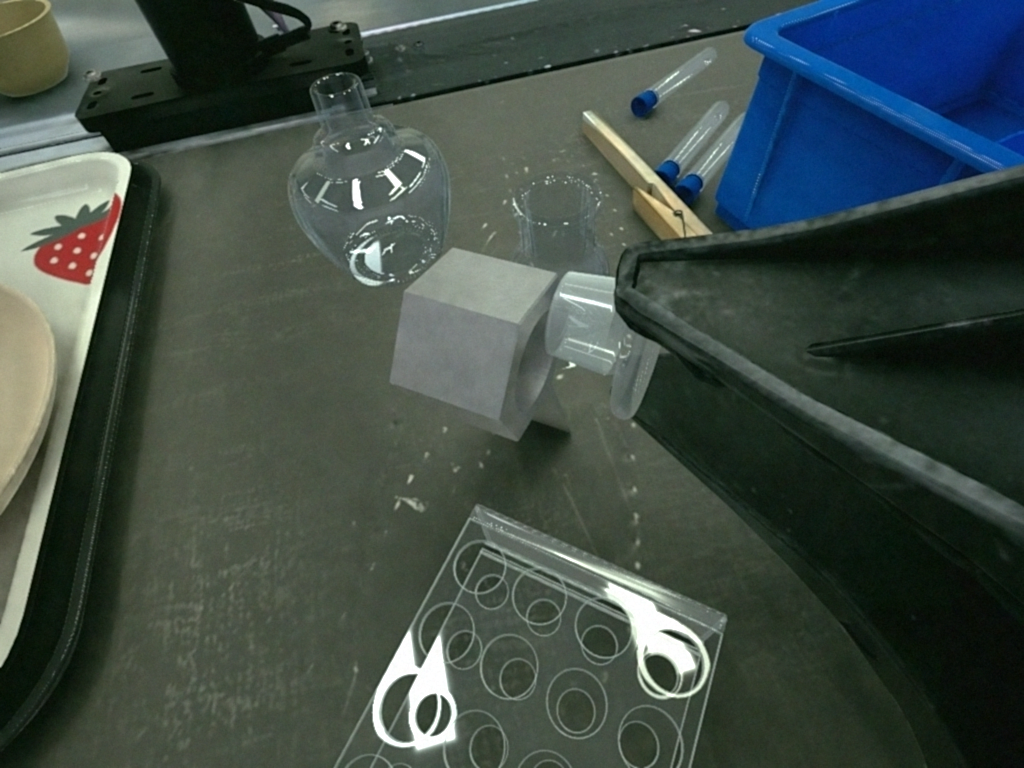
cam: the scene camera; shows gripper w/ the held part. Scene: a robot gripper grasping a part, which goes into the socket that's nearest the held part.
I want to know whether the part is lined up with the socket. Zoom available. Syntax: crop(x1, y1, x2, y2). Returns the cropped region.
crop(250, 10, 710, 470)
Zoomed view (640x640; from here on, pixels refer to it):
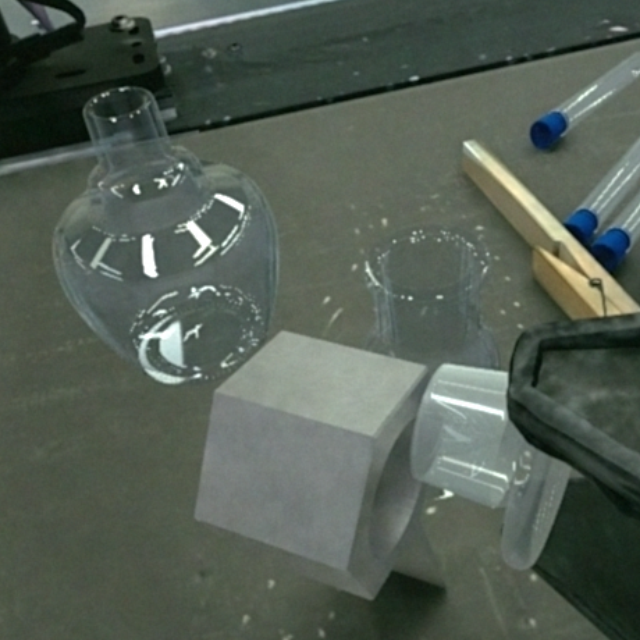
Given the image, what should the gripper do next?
Move the part 12.9 mm toward the bottom of the picture and 10.6 mm further from the camera. Then push it straight in.
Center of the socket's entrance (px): (400, 489)
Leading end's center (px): (432, 422)
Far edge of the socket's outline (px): (419, 491)
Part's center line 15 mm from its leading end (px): (518, 444)
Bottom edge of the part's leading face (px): (416, 479)
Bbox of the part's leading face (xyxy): [409, 363, 453, 479]
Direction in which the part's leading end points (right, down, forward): [-0.91, -0.28, 0.32]
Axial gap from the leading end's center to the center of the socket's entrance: 5.3 mm
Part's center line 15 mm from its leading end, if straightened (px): (518, 445)
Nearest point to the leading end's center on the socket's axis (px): (426, 497)
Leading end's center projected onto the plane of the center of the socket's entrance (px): (404, 414)
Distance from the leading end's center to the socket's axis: 16.7 mm
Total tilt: 1°
